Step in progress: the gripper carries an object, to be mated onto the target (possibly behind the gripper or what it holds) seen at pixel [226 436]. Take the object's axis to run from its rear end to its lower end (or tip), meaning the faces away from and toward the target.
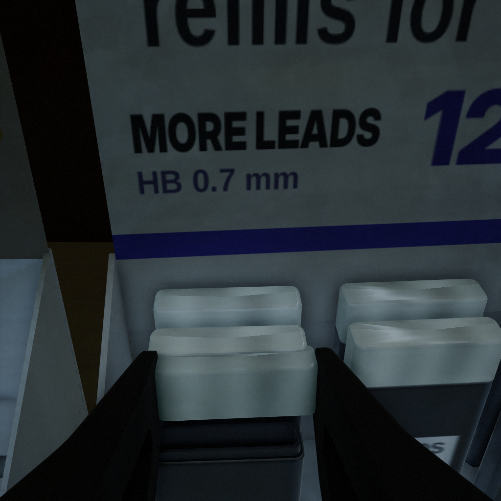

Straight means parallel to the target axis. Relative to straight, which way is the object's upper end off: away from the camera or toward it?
Its upper end is off away from the camera.
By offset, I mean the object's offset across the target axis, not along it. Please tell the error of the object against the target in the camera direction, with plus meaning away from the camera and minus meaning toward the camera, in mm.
+3.3 mm
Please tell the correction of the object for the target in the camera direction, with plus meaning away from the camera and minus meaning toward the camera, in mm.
-3.3 mm
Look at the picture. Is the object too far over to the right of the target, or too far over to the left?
right
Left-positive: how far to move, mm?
2.2 mm
